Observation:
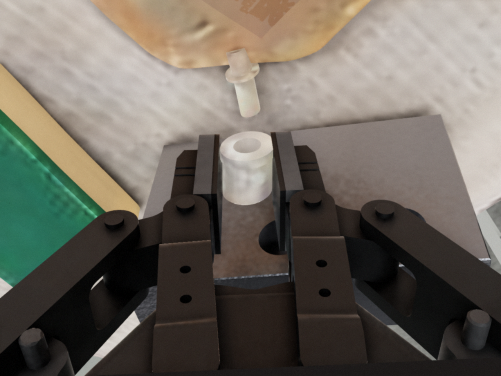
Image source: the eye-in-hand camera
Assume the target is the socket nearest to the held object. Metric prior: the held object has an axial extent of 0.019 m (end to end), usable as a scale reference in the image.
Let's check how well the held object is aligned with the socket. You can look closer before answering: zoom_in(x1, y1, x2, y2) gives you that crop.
zoom_in(160, 90, 350, 280)
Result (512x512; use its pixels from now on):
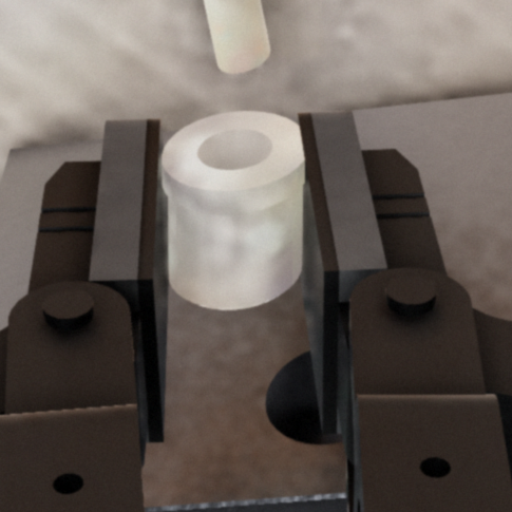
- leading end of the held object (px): x=232, y=278
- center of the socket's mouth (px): x=331, y=392
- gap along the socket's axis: 25 mm
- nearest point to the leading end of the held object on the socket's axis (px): x=303, y=252
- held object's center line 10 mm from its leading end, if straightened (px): x=217, y=215
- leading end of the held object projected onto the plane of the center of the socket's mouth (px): x=265, y=417
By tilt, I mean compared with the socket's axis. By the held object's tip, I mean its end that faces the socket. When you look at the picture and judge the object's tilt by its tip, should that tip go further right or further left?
The tip should go further right.
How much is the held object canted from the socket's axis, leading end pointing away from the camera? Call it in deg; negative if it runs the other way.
-5
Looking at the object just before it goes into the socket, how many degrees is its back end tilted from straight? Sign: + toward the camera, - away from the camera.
-5°
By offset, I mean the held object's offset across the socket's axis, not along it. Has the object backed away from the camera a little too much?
No
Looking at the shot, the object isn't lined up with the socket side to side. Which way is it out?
Left
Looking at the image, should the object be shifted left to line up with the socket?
No
